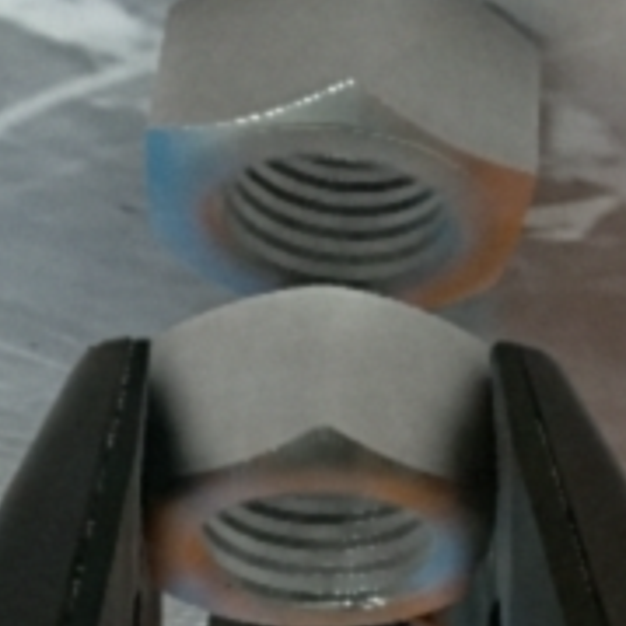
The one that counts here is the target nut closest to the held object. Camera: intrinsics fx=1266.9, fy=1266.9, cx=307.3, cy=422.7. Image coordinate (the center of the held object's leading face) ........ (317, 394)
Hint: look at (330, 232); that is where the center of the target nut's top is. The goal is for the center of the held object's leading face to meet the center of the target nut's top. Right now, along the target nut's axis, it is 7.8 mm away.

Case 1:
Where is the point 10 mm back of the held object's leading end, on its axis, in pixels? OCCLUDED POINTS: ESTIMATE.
(316, 526)

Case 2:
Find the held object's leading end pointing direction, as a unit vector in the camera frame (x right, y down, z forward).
[0.01, -0.84, 0.54]

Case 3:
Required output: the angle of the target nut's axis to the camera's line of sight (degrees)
58 degrees

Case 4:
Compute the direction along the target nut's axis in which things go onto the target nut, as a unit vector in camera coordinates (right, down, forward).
[0.10, -0.91, 0.40]

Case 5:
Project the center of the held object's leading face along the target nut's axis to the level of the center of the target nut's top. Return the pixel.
(328, 293)

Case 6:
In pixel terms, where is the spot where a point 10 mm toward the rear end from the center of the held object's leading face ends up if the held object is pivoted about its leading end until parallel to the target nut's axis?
(302, 535)

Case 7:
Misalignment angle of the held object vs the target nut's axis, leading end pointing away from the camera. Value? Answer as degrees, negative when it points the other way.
9

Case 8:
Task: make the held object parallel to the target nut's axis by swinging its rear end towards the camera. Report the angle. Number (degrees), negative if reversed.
-9

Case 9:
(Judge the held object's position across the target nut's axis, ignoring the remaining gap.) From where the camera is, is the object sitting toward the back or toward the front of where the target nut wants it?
back

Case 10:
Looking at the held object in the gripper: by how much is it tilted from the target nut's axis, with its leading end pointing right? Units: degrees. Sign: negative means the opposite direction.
-5
